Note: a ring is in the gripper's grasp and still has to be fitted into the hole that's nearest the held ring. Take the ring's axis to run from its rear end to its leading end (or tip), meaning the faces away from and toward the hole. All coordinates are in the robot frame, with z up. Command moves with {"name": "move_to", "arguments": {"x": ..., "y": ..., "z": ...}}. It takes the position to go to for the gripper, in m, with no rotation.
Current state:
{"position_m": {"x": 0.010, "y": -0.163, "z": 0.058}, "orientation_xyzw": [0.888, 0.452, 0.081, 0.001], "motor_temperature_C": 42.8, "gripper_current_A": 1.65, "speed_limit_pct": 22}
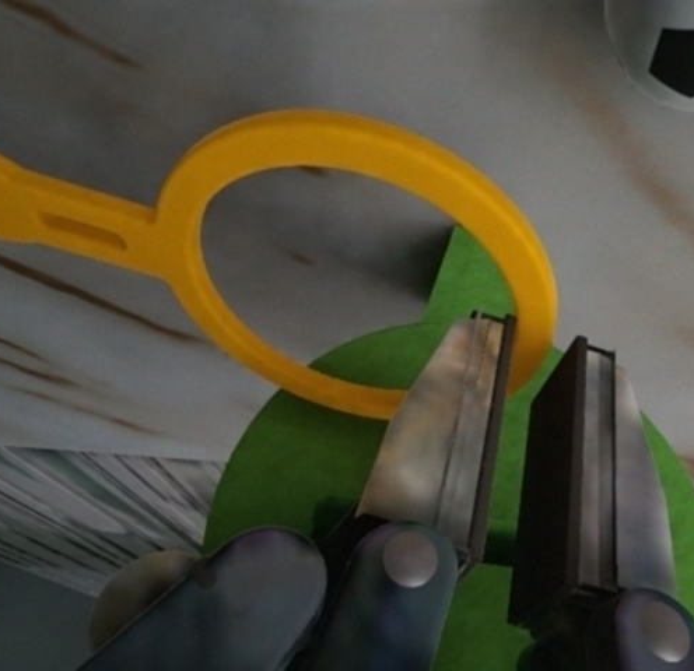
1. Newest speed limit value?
22%

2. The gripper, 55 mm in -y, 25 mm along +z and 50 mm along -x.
{"name": "move_to", "arguments": {"x": -0.040, "y": -0.218, "z": 0.083}}
